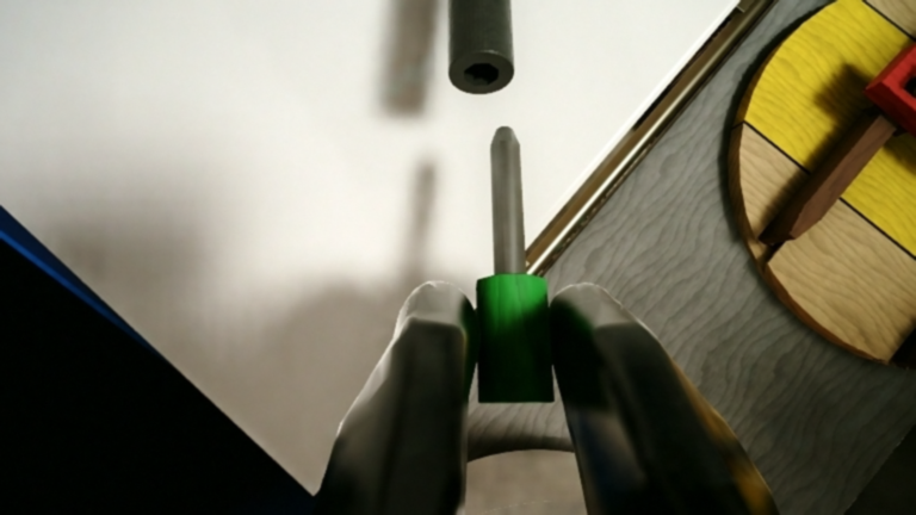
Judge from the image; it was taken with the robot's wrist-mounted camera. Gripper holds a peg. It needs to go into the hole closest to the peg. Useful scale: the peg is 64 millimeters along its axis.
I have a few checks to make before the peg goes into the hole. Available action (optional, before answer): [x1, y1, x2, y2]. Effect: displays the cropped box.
[400, 60, 620, 280]
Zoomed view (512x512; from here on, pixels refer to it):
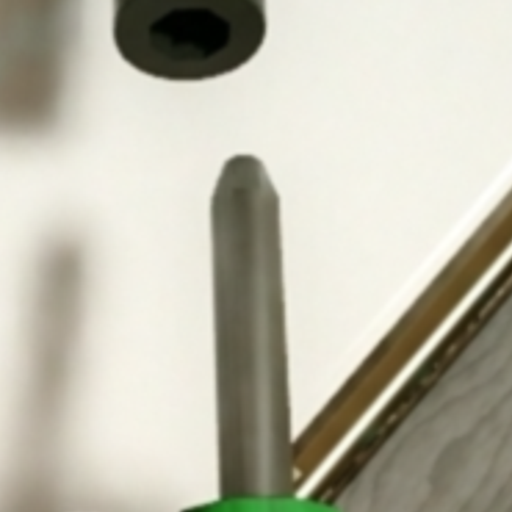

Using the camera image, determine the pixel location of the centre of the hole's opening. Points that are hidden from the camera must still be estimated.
(189, 35)

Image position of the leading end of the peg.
(242, 163)

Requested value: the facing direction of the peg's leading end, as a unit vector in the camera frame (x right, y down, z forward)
[-0.01, -0.95, 0.30]

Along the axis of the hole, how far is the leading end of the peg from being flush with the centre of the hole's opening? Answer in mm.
10.4 mm

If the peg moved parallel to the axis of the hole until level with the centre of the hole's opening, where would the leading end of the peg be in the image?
(238, 78)

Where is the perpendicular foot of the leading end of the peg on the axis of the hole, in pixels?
(192, 124)

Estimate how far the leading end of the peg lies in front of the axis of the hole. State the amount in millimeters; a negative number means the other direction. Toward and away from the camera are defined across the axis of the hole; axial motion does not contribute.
-7.7

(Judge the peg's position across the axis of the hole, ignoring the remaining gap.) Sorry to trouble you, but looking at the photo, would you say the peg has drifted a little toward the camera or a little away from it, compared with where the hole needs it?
away
